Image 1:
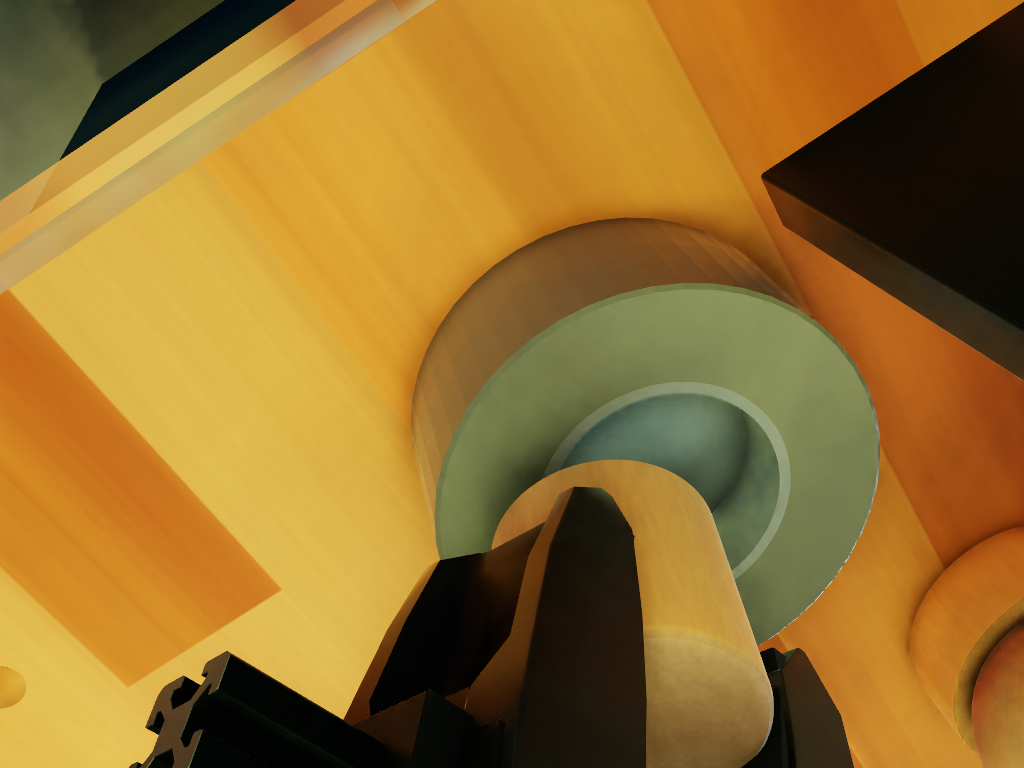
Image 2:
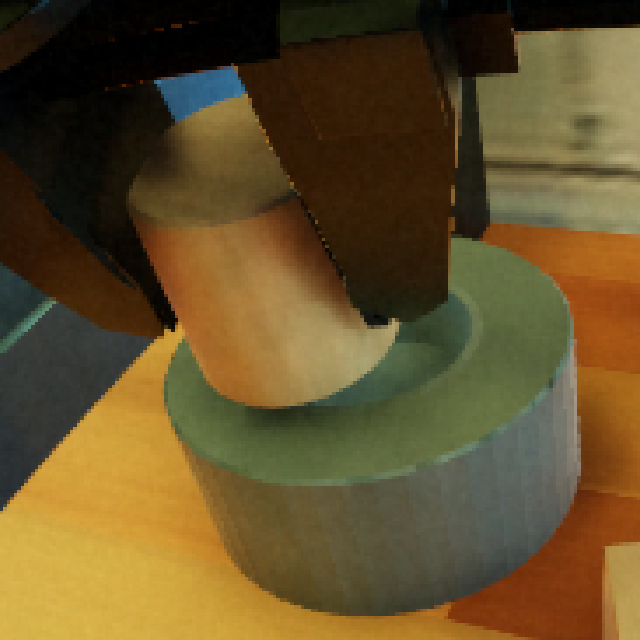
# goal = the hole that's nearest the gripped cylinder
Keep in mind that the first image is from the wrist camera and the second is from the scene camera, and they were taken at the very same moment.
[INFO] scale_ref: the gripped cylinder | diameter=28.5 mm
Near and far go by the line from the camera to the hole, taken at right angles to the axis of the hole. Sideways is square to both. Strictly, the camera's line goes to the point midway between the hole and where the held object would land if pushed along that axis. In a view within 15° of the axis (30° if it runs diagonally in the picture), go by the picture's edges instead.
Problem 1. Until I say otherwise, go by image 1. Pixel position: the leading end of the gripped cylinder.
(604,551)
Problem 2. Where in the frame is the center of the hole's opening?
(664,501)
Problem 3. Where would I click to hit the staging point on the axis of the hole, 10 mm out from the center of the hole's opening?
(688,542)
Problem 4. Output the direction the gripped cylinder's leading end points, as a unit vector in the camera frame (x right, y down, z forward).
[-0.08, -0.53, 0.84]
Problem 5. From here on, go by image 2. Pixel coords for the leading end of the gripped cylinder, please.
(298,328)
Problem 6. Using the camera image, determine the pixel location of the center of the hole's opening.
(362,335)
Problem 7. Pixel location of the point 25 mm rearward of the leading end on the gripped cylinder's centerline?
(246,180)
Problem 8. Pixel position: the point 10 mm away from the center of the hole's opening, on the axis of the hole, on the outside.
(350,277)
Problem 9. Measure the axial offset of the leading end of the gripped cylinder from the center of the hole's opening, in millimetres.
7.5 mm
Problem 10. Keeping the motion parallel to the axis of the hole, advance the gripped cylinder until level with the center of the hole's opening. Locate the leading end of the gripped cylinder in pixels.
(309,371)
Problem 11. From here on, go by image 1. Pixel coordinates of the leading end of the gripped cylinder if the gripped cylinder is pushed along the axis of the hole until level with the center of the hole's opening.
(589,520)
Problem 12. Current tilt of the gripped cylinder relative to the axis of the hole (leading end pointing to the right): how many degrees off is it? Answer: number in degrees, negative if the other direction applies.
9
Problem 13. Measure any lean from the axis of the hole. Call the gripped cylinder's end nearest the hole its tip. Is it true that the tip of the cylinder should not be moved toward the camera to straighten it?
Yes
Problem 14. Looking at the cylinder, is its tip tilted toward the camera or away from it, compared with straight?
toward
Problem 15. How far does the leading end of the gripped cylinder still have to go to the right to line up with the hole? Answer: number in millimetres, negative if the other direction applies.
9.9
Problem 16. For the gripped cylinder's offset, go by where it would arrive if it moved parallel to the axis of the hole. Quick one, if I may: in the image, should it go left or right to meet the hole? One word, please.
right
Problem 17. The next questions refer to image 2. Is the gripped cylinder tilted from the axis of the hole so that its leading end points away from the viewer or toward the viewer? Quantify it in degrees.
Away, 9 deg
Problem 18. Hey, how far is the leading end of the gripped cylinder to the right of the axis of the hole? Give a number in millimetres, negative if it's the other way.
-8.6
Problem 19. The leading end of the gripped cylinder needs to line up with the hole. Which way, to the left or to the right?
Right
